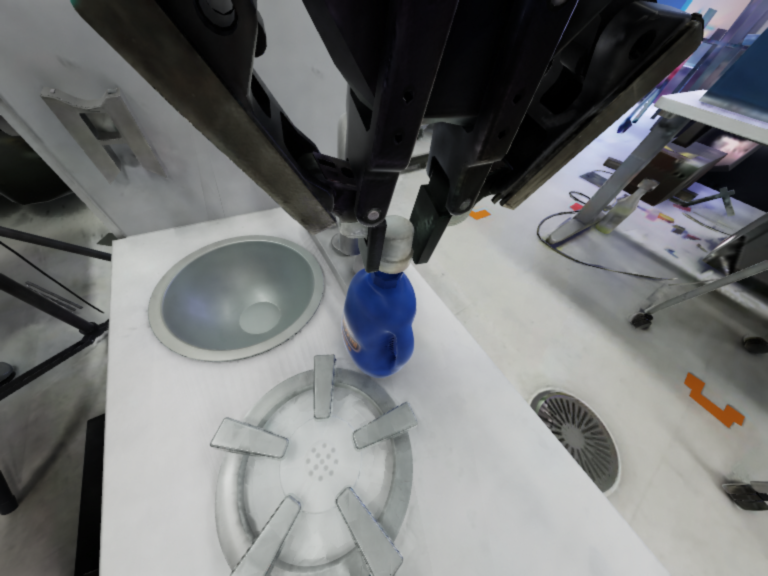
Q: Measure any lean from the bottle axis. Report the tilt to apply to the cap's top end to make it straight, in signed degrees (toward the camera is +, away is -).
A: -4°
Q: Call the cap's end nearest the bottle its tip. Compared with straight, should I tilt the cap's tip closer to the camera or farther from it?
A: Closer to the camera.
